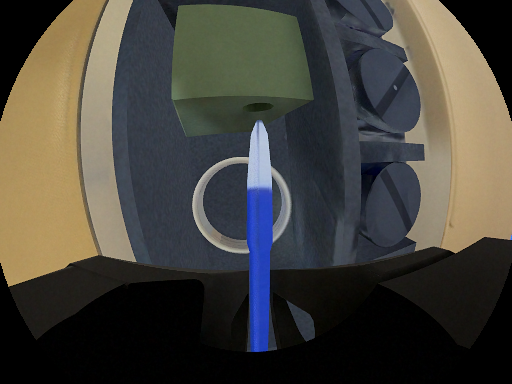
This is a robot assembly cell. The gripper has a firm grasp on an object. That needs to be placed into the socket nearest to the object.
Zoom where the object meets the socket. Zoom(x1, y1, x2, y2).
zoom(190, 70, 310, 190)
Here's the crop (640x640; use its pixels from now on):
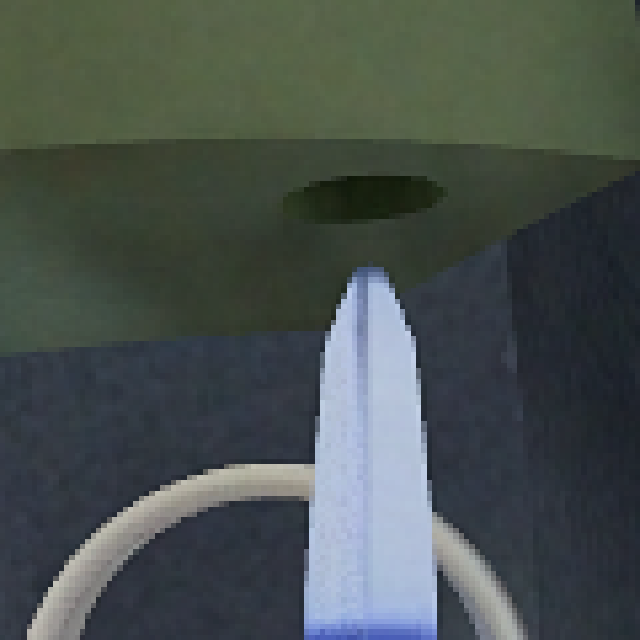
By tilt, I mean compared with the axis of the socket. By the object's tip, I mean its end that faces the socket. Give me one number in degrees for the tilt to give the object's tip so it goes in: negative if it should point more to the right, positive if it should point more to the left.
+4.3°
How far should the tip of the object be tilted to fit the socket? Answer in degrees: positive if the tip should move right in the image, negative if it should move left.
-4.3°
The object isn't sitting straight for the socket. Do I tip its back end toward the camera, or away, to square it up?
Away
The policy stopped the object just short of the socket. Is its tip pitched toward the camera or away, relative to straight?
Its tip is pitched away from the camera.
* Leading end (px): (369, 273)
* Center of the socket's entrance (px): (361, 200)
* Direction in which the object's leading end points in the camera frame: [0.00, -0.99, 0.11]
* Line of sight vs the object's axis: 61.3°
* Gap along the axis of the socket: 6.7 mm
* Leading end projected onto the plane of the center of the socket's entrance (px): (363, 207)
